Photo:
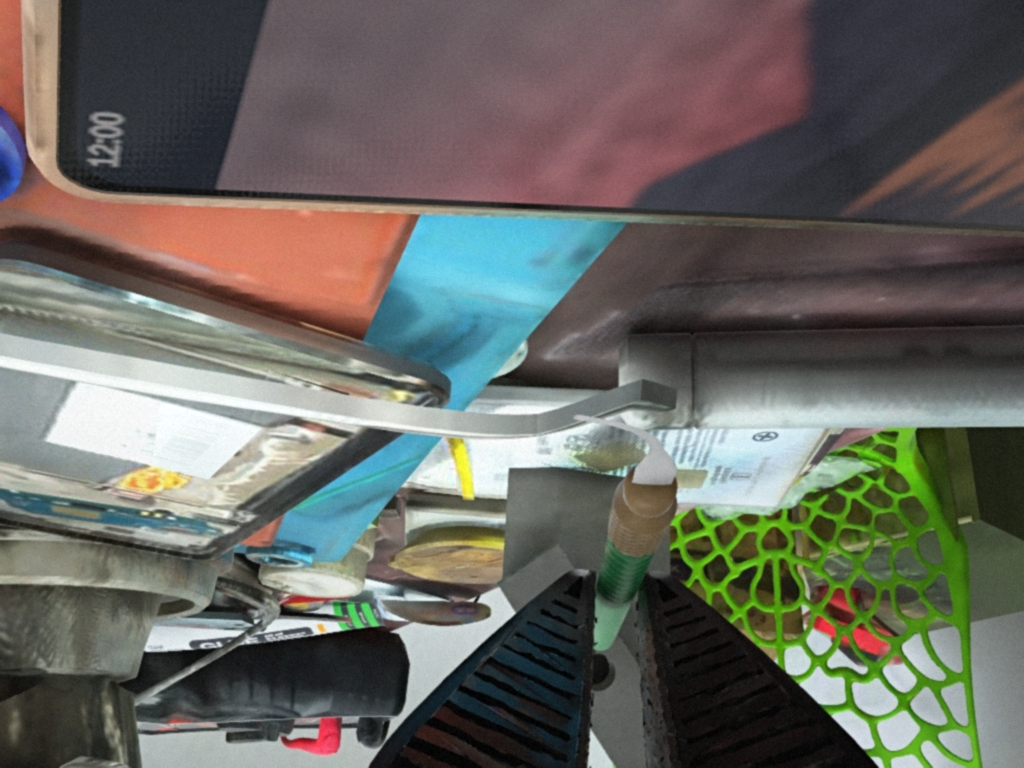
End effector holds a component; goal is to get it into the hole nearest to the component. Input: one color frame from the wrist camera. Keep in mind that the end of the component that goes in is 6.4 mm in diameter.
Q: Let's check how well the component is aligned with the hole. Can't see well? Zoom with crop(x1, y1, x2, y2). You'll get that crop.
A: crop(530, 550, 720, 740)
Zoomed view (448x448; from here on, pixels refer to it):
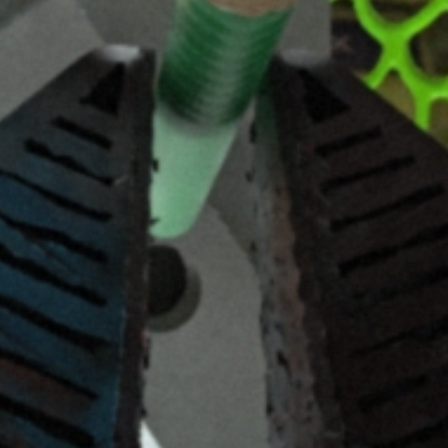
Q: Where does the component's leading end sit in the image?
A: x=165, y=203
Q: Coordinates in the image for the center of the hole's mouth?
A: x=159, y=288
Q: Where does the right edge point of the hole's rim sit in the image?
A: x=201, y=288
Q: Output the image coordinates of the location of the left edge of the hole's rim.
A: x=116, y=288
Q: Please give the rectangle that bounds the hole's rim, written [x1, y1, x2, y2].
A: [116, 245, 201, 332]
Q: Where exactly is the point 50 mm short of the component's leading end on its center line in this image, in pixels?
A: x=190, y=126
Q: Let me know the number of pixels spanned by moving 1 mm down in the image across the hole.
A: 10.8
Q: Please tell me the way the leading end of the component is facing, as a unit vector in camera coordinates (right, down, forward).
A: [0.04, 0.35, 0.93]
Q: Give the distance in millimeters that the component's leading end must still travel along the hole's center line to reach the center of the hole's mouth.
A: Hard to tell from nearly end-on: roughly 0 to 19 mm. A side view would settle it.
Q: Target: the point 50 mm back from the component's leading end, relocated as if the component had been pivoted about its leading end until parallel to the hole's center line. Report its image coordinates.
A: x=201, y=215
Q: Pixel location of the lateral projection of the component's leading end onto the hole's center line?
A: x=161, y=291
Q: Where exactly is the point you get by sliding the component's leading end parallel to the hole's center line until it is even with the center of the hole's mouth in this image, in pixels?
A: x=162, y=203
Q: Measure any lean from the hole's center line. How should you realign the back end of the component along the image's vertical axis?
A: Tilt it down
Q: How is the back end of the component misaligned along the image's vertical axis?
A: Tilted up
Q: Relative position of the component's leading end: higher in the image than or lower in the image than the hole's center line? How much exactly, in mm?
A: Higher, 8 mm
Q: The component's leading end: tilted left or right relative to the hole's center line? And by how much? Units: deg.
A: Right, 1 degree
